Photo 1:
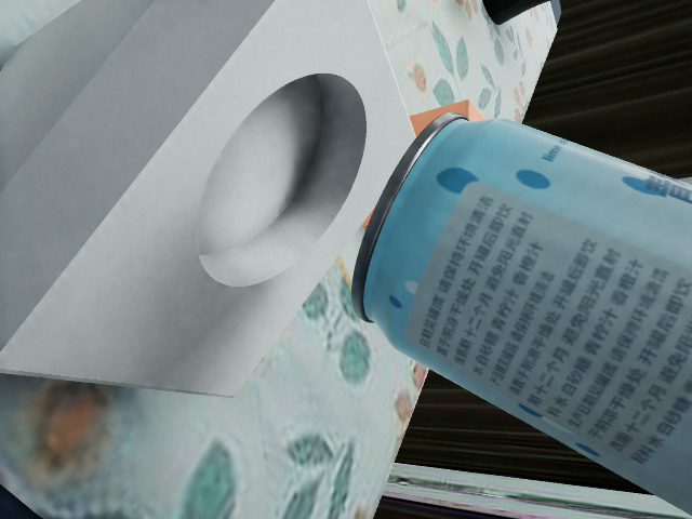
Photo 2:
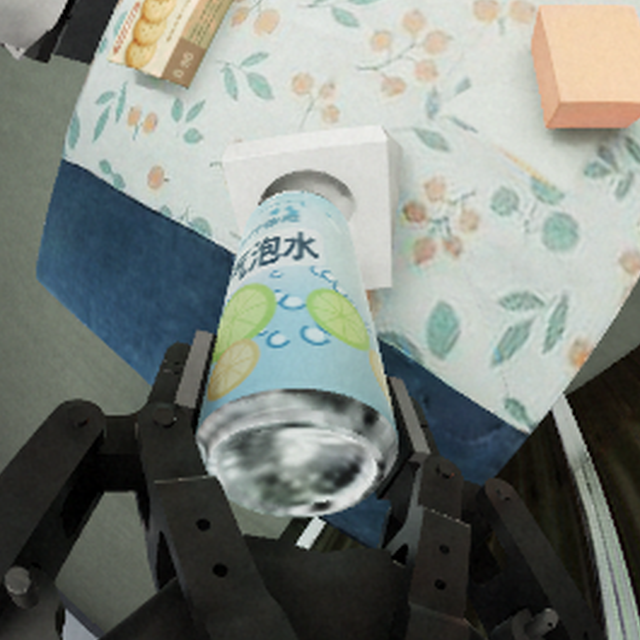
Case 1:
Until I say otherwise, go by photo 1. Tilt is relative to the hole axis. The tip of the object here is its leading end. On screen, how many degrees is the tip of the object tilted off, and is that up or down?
7°, down
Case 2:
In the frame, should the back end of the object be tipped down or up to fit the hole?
down
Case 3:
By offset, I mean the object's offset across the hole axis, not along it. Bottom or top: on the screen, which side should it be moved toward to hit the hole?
bottom
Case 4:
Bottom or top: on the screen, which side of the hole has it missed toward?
top
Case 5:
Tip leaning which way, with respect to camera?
Toward the camera.
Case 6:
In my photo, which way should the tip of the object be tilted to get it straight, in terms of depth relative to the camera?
Away from the camera
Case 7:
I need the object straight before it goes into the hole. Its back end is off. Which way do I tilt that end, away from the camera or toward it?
Toward the camera.
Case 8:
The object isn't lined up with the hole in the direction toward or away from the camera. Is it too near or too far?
Too near
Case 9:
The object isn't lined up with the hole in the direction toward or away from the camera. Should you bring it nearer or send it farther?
Farther
